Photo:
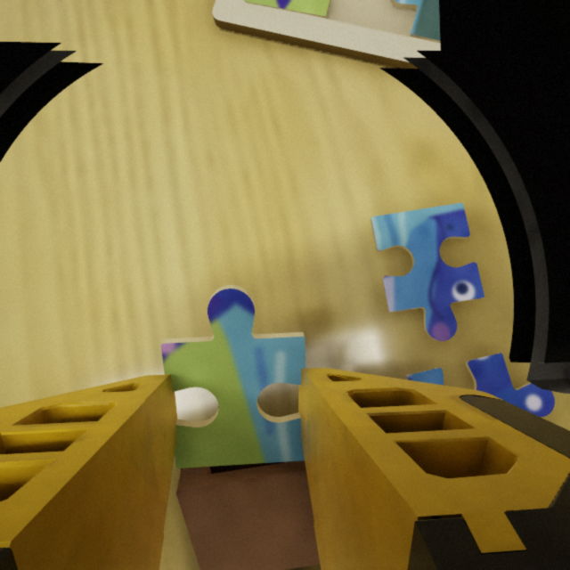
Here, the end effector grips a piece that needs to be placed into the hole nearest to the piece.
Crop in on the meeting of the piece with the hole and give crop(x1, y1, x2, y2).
crop(70, 260, 380, 570)
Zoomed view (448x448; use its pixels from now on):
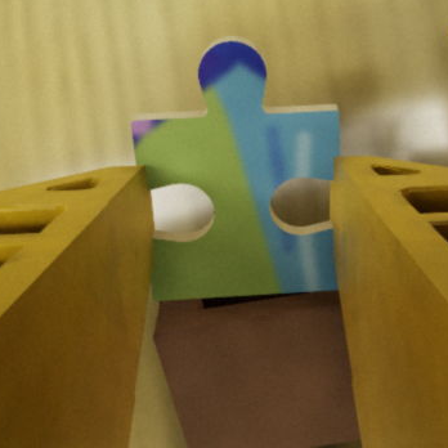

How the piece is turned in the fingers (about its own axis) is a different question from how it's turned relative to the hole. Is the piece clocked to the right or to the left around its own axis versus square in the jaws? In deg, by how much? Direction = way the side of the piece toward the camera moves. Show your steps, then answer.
Across its leading end, its midline runs from (154, 296) to (341, 285)
Square in the fingers, that would run from (153, 298) to (341, 283)
So it's rolled about 2° to the left
So: Left, 2 degrees

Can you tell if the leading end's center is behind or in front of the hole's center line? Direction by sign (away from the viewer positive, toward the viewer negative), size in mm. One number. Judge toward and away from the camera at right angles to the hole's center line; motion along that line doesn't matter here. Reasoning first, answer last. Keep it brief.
Leading end at (248, 290), hole at (290, 287)
Gap along the axis ≈ 5.0 mm
Pushed straight in, it lands at (254, 315)
Its miss has a component of 18.5 px toward the viewer
Scale that way ≈ 4.68 px/mm
Offset = 18.5 / 4.68 = 4.0 mm
So: -4.0

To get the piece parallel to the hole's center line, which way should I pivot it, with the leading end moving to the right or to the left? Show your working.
Leading end at (248, 290)
30 mm back along its center line: (235, 107)
If it were straight, that would be at (207, 117)
The difference has a component of 28.9 px to the right
At about 7.58 px/mm, that's 28.9 / 7.58 = 3.8 mm
Its tail end leans asin(3.8 / 30) = 7° that way, so its leading end points to the left
So: Right

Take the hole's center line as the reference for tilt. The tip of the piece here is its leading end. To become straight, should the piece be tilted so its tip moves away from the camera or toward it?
It should be tilted so its tip moves away from the camera.

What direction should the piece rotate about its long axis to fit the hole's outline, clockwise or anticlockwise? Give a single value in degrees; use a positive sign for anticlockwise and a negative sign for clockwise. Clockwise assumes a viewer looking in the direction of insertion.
0
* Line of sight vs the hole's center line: 48 degrees
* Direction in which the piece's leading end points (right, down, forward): [0.03, 0.95, 0.33]
